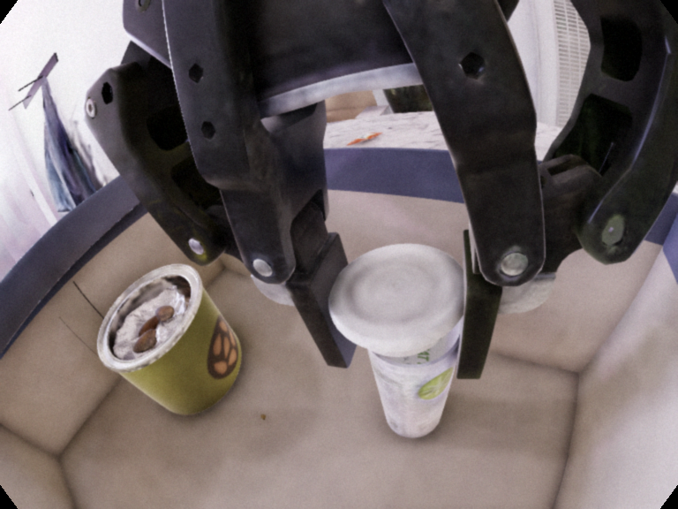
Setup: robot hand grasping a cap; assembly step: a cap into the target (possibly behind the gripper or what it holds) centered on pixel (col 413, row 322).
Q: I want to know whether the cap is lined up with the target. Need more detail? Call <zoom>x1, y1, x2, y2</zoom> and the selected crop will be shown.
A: <zoom>310, 210, 540, 440</zoom>
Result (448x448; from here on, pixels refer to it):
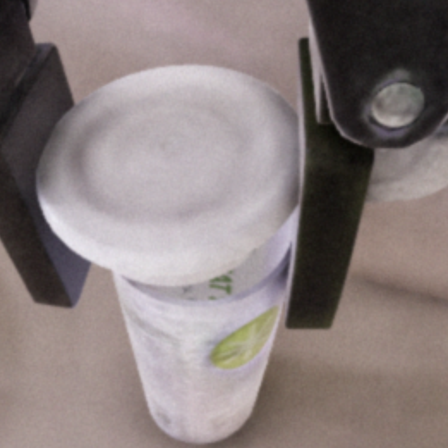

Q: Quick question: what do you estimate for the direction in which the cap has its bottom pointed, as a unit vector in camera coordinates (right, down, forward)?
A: [0.26, 0.79, 0.56]

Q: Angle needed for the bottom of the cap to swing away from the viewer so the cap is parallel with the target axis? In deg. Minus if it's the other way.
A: +3

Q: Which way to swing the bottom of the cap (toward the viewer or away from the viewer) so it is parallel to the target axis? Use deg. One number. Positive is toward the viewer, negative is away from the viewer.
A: -3

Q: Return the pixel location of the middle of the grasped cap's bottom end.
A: (178, 201)

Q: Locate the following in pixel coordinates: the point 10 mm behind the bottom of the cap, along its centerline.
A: (169, 149)

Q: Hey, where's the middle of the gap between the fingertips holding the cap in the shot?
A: (189, 272)

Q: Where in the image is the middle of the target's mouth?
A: (201, 217)

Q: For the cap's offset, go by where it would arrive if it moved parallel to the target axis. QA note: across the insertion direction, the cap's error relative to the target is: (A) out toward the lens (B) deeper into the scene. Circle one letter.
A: A

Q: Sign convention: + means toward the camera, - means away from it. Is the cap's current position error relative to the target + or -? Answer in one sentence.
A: The error is +.

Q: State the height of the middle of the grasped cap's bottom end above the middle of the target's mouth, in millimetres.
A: 6.4 mm

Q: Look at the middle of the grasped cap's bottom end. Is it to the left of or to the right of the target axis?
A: Left

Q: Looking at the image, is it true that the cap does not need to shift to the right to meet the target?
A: No

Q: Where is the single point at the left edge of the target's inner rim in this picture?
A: (108, 223)

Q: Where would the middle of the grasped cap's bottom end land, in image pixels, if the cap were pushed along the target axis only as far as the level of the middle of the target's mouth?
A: (180, 228)

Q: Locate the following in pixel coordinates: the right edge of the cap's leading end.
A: (276, 189)

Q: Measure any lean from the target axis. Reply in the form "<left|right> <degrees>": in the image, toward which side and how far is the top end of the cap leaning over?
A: left 3
